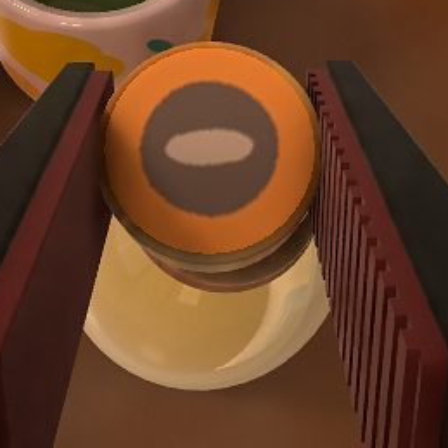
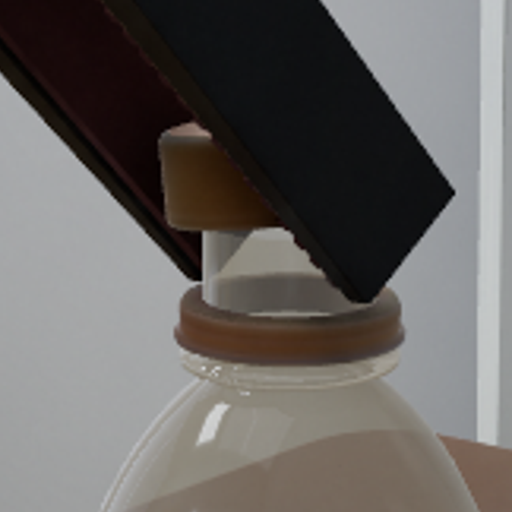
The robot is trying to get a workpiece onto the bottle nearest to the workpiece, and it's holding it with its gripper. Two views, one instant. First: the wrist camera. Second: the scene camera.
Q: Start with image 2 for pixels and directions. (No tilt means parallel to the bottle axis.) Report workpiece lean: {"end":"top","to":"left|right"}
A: {"end":"top","to":"left"}
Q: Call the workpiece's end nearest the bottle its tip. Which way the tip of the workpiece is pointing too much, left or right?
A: It points too much to the right.
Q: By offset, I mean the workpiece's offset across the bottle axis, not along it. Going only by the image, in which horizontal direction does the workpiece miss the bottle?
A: Leftward
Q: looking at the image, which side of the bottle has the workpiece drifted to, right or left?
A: left
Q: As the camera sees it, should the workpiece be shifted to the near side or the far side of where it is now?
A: the near side
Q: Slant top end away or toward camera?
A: toward
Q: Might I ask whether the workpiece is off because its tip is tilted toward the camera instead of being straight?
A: Yes
